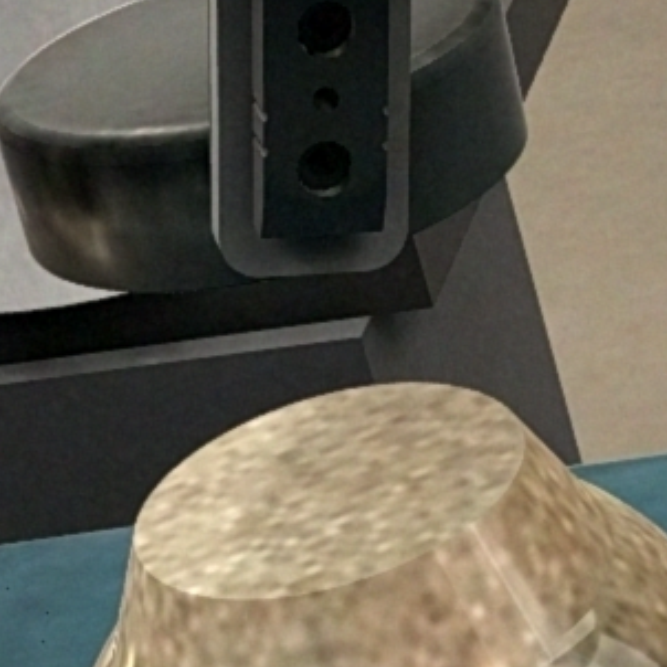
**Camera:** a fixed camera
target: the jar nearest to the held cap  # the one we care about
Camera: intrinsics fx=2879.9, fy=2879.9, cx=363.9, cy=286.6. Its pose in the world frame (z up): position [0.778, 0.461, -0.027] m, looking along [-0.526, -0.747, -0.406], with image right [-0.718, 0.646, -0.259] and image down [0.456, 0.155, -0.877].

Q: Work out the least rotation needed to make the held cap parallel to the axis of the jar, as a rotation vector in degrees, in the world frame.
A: [1, 3, 0]

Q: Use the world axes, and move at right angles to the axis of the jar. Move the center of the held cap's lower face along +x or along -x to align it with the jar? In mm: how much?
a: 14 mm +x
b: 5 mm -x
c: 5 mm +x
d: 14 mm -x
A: c

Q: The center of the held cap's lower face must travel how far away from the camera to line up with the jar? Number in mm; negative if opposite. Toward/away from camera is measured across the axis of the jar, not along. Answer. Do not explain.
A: -1

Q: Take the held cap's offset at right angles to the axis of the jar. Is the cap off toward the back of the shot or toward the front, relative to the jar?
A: Toward the back

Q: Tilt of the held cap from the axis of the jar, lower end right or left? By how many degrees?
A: 2.8° left

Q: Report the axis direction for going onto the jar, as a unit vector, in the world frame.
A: [0.00, 0.00, -1.00]

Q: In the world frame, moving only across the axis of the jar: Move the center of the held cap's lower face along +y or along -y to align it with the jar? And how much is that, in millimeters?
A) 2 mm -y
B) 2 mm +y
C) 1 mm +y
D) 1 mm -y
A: A

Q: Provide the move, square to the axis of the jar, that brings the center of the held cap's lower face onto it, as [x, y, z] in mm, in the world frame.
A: [5.2, -1.7, 0.0]

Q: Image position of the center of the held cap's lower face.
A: [276, 180]

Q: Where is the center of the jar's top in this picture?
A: [327, 485]

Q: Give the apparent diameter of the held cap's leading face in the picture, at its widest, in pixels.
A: 514

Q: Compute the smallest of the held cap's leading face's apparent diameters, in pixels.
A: 179

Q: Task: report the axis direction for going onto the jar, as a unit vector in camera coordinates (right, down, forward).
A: [0.26, 0.88, 0.41]

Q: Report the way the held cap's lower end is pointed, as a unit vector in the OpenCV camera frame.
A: [0.21, 0.90, 0.39]

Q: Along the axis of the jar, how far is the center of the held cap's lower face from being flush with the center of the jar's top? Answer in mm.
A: 43 mm

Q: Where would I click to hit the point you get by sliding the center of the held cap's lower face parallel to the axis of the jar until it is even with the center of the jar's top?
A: [364, 468]
